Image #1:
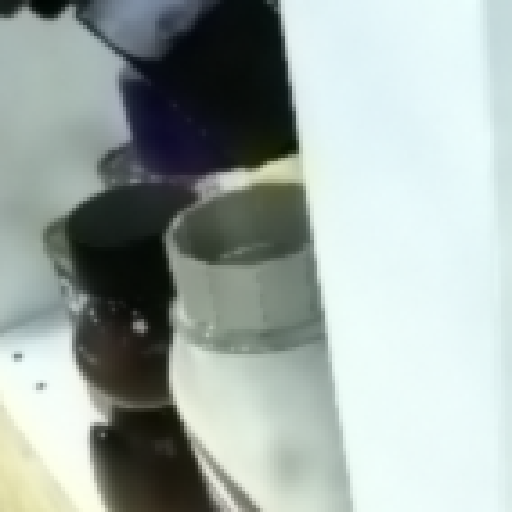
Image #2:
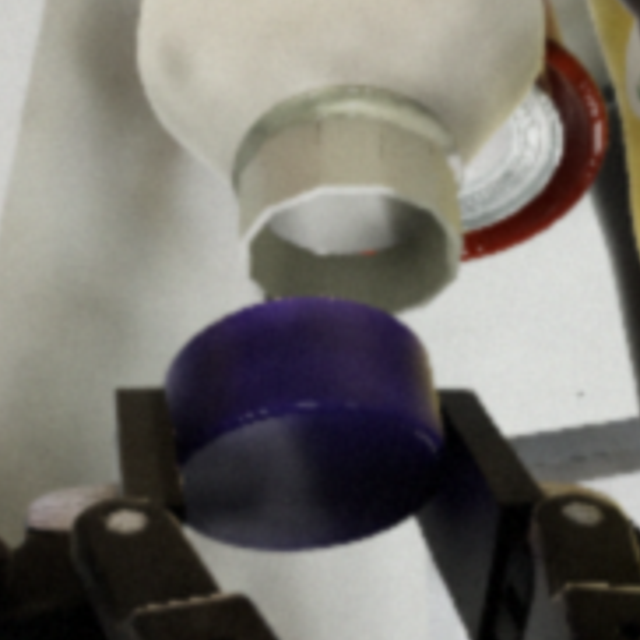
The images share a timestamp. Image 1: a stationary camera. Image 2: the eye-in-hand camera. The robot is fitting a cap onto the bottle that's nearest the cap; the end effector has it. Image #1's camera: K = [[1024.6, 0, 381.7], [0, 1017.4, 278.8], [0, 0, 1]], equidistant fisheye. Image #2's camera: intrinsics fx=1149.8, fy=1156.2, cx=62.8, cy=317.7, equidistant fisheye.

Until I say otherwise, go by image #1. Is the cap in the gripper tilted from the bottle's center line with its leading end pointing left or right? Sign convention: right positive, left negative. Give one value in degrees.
4.6

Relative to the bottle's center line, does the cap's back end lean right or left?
left

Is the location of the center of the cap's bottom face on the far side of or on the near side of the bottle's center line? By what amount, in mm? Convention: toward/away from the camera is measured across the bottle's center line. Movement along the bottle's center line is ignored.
near side, 9 mm

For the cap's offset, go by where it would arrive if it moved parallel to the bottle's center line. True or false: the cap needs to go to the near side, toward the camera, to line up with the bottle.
False

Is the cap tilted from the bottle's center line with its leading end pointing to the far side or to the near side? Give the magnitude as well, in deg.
near side, 5.3 degrees

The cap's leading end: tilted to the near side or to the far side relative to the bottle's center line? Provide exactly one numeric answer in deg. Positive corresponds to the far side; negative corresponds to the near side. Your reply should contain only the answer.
-5.3

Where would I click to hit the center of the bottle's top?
[254, 222]

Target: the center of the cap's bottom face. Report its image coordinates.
[249, 133]

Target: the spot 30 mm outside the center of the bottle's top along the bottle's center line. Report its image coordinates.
[231, 82]

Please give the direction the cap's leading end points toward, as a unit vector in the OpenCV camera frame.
[0.18, 0.88, 0.44]

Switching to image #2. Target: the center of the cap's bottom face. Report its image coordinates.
[295, 384]

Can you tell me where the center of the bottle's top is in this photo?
[350, 260]

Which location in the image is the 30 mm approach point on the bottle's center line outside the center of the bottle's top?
[355, 428]

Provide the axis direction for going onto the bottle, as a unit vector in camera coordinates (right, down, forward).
[0.11, -0.83, 0.55]

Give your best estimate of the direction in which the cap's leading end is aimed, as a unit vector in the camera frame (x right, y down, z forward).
[0.02, -0.79, 0.62]

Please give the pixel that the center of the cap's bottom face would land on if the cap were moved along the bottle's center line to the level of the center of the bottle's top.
[295, 261]

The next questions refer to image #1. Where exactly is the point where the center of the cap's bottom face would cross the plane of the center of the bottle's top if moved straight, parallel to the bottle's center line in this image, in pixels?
[267, 241]

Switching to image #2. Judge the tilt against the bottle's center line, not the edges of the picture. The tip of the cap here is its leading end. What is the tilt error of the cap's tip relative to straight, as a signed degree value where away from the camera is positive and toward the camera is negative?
+3.4°

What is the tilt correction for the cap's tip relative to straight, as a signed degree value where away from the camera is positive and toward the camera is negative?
-3.4°
